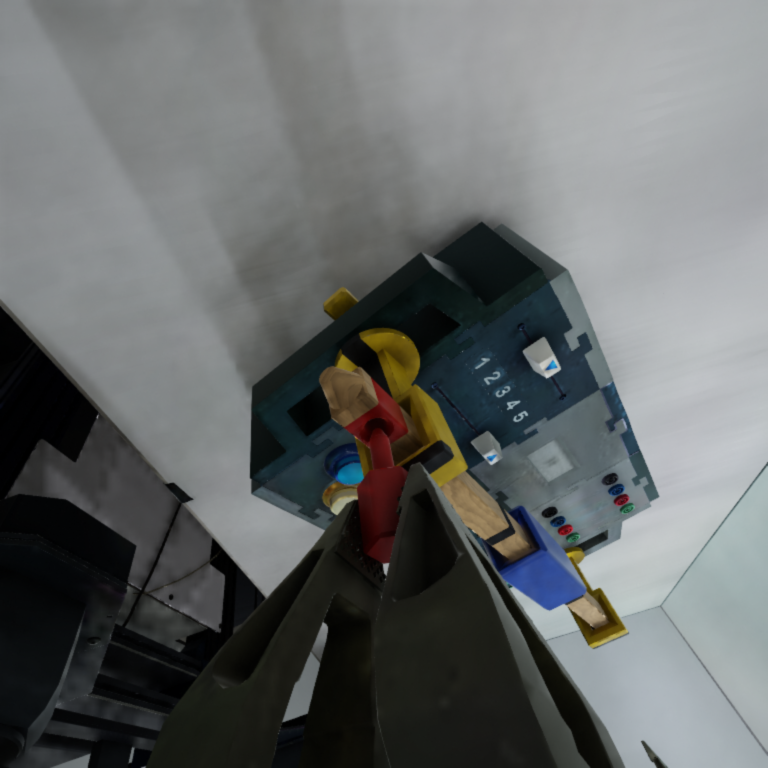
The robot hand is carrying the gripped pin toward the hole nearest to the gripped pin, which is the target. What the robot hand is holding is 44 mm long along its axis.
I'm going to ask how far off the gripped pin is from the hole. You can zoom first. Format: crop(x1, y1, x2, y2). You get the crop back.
crop(310, 390, 420, 500)
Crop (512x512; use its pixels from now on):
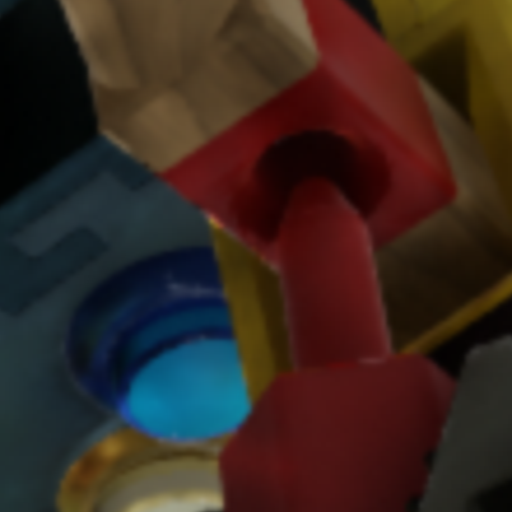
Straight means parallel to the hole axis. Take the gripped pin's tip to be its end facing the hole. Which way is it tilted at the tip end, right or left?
right
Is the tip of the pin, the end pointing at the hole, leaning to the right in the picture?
Yes
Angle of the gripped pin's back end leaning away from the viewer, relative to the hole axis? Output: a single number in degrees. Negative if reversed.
1
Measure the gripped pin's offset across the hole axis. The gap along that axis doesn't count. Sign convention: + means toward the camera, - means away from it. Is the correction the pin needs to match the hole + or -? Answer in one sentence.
The correction is -.
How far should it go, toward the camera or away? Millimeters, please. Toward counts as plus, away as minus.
-2.1 mm
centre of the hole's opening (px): [311, 187]
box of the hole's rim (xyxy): [238, 133, 383, 239]
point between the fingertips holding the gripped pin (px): [377, 493]
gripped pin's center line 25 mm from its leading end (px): [361, 467]
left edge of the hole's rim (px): [240, 208]
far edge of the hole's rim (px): [325, 235]
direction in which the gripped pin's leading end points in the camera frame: [-0.14, -0.65, 0.74]
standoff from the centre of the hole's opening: 2.2 mm
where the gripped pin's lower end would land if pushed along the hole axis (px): [307, 169]
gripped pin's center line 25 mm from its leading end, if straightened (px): [390, 455]
